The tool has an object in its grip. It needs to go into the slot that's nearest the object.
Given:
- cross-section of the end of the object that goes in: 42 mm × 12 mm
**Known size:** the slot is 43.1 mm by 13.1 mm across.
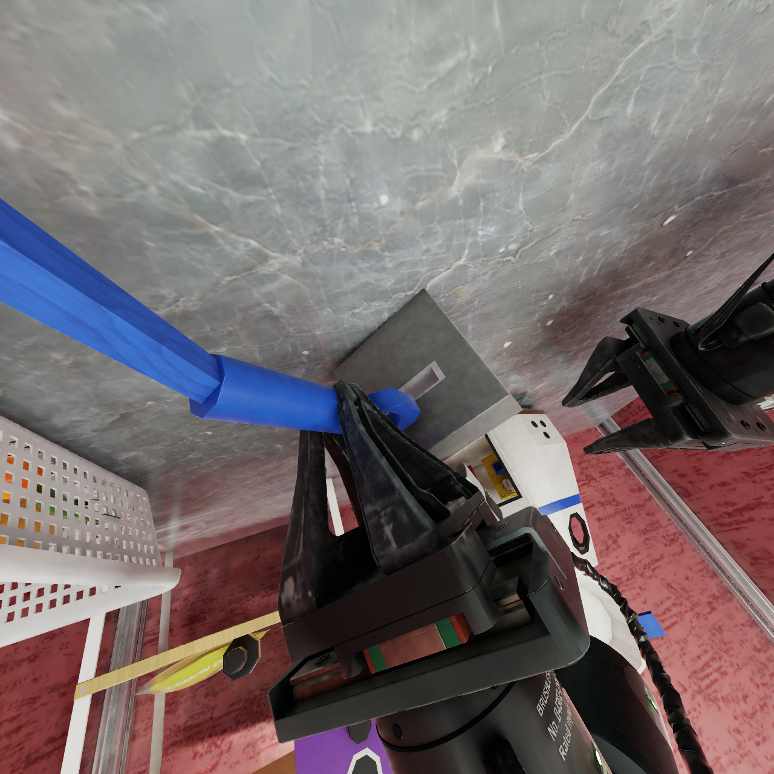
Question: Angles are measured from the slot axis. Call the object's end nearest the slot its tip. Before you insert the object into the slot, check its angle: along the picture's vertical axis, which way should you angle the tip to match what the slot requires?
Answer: Down
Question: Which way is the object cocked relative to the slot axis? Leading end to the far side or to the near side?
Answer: far side
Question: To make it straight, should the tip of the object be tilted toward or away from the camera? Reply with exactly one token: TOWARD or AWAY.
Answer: TOWARD
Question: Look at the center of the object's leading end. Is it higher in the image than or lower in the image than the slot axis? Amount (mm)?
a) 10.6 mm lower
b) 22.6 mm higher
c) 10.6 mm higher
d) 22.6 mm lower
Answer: d
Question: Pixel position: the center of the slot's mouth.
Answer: (410, 392)
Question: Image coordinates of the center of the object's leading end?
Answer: (397, 423)
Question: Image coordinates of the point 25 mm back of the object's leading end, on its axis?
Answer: (375, 419)
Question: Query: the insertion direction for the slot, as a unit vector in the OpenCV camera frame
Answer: [0.58, 0.30, 0.76]
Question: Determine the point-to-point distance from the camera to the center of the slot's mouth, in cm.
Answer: 19.3 cm
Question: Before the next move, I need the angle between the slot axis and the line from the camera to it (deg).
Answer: 36
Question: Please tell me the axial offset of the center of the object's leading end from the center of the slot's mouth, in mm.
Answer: 5.5
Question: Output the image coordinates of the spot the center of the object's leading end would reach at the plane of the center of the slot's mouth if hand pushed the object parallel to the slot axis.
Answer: (402, 425)
